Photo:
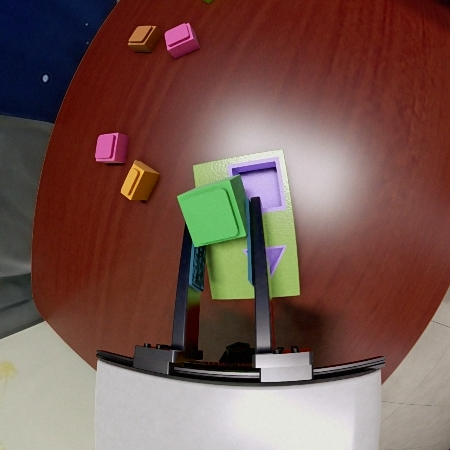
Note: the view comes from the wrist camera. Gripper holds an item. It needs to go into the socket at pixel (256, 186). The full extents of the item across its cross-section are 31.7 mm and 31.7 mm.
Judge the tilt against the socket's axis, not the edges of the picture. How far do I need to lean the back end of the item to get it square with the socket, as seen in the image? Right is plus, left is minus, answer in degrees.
-3°
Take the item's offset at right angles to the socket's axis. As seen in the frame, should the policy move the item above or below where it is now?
Above
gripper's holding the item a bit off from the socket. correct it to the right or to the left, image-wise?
to the right
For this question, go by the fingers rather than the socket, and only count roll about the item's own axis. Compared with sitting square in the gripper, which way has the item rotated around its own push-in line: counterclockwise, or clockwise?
It has rotated counterclockwise, by 6 degrees.
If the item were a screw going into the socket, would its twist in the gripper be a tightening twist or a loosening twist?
It would be a loosening twist of 6 degrees.
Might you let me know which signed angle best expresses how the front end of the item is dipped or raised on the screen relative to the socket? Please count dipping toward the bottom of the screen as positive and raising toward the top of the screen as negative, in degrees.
-12°
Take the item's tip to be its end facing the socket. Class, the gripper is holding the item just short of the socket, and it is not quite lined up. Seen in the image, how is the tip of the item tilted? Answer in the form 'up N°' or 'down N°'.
up 12°
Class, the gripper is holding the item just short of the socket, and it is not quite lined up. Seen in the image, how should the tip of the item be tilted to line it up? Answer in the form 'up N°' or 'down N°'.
down 12°
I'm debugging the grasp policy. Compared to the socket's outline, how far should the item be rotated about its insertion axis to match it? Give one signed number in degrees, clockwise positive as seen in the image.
7°
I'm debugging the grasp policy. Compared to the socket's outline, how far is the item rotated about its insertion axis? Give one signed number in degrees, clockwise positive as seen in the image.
-7°
